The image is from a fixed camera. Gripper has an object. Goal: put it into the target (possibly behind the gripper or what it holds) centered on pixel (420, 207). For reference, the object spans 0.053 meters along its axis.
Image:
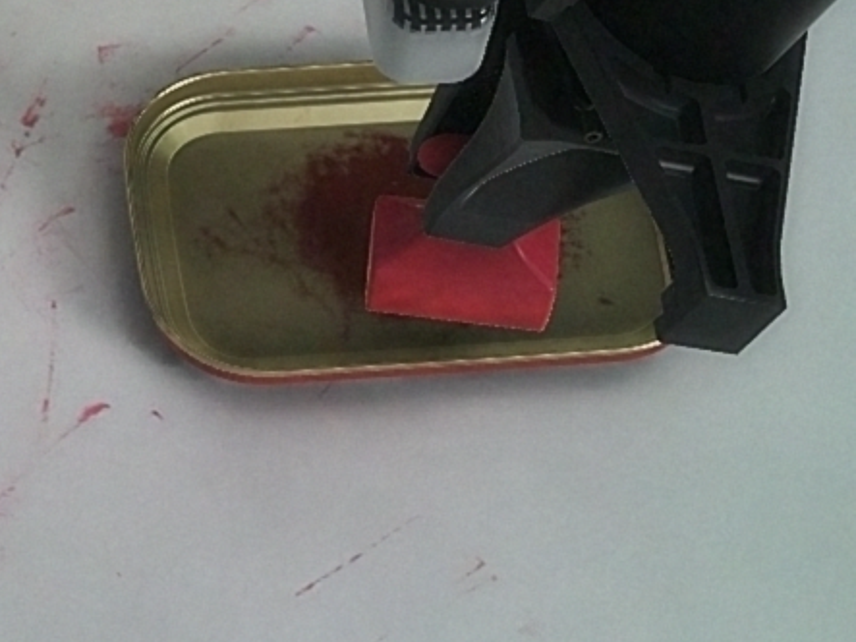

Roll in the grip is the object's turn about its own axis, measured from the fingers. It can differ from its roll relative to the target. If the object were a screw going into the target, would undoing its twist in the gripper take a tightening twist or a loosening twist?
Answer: It would take a loosening twist of 13 degrees.

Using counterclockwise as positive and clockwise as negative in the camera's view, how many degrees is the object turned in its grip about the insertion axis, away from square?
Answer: -13°

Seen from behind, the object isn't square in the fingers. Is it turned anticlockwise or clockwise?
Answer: clockwise

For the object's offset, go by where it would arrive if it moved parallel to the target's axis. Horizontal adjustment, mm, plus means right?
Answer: -11.9 mm

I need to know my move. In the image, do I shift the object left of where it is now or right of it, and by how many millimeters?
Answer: Left of it, 11.9 mm

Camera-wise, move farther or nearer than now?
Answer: Farther

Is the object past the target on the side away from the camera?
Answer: No
